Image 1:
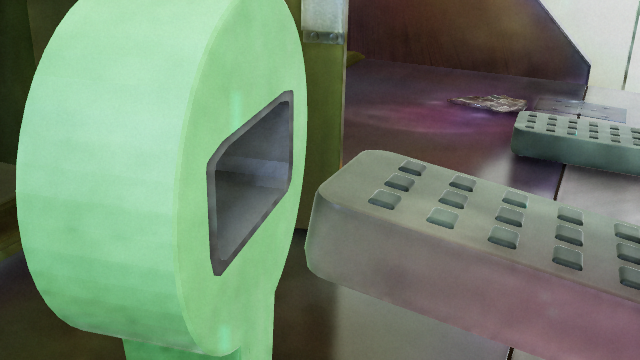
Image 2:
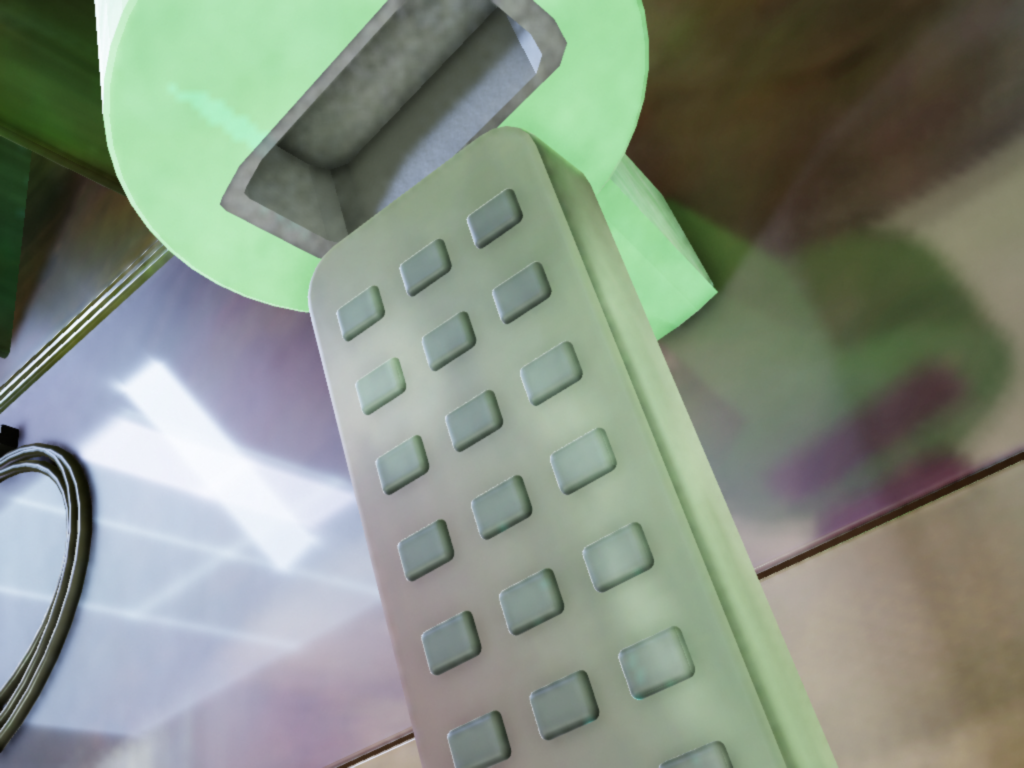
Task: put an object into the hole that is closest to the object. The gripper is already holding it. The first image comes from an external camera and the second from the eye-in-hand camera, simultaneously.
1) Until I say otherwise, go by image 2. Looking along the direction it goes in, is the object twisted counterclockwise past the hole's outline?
No.
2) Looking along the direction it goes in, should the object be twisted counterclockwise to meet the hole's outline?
Yes.
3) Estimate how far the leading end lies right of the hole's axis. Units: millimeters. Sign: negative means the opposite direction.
2.0
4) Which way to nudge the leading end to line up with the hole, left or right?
left
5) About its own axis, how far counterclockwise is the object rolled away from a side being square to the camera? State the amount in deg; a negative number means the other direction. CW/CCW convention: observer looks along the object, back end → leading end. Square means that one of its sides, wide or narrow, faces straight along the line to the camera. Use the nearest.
28
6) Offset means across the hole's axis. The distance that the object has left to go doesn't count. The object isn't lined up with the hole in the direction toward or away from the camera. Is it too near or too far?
Too far
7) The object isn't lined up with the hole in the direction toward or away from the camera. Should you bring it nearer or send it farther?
Nearer
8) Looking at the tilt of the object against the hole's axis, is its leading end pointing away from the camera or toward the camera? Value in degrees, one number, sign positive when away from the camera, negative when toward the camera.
-10
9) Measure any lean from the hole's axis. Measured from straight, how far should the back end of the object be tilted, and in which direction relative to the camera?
10°, toward the camera
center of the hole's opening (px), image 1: (257, 172)
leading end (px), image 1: (333, 200)
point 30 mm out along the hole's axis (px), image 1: (375, 187)
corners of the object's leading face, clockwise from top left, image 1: (311, 189), (365, 146), (351, 209), (296, 264)
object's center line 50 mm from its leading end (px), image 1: (538, 267)
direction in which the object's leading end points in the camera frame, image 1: [-0.92, -0.29, 0.27]
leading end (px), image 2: (439, 213)
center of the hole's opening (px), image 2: (393, 123)
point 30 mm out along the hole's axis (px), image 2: (435, 241)
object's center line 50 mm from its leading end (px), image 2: (532, 492)
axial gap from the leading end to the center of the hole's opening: 19.9 mm
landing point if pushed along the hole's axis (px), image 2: (411, 137)
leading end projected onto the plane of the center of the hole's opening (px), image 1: (257, 190)
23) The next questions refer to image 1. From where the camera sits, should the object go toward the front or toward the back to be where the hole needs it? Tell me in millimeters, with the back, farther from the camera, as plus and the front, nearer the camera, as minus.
-1.5 mm
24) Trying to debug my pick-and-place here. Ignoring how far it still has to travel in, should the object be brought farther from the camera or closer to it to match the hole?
Closer
